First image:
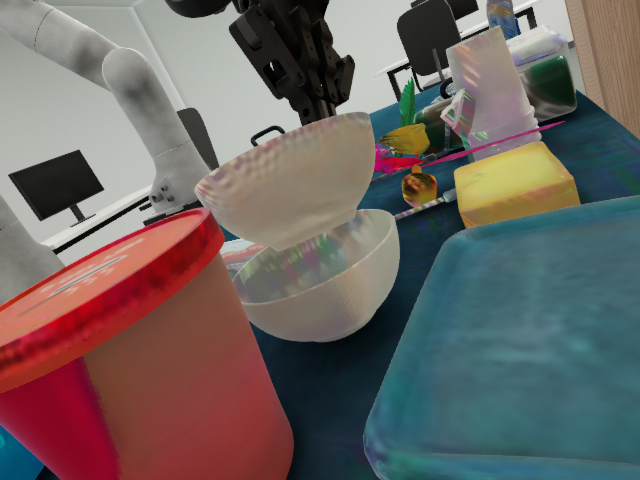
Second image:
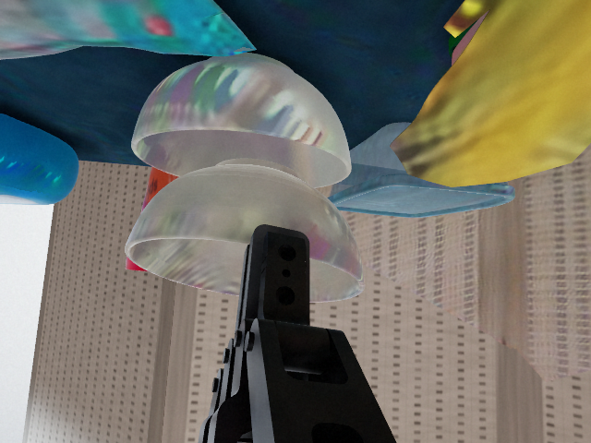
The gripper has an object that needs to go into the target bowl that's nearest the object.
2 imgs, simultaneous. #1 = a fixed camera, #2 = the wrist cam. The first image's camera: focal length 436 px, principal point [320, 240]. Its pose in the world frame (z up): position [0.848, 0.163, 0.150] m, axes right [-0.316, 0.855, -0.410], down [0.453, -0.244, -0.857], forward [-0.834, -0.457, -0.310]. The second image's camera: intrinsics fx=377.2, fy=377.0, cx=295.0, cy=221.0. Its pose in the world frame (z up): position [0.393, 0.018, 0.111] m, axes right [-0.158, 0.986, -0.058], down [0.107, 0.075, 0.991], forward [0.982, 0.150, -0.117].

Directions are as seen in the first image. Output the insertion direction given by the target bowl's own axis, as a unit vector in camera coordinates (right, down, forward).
[0.41, 0.86, 0.31]

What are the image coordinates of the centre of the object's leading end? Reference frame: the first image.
[316, 235]

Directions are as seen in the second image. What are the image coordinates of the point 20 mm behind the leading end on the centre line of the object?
[256, 214]

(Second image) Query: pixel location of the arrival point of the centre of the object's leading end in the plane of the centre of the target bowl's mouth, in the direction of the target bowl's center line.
[263, 167]

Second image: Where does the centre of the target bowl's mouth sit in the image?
[245, 166]

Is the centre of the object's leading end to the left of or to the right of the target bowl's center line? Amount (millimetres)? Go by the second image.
10.6 mm right

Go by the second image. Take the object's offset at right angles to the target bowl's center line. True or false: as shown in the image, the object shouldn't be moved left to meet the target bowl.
False

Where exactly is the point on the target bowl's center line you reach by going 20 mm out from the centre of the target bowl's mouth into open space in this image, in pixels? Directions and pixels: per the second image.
[242, 200]

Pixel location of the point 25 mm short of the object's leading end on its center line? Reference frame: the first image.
[300, 200]

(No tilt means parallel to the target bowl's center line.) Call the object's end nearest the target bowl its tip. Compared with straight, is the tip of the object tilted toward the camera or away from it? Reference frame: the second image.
The tip is tilted 15° away from the camera.

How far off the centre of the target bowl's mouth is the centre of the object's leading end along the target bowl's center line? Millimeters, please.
9.4 mm

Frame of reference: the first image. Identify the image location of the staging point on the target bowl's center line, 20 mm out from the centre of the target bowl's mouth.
[295, 226]

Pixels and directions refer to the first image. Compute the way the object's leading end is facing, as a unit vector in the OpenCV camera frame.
[0.42, 0.91, 0.03]

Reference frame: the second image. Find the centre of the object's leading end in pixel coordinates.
[262, 183]

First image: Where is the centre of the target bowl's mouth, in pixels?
[308, 251]

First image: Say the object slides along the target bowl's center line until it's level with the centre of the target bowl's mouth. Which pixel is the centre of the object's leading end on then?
[322, 247]
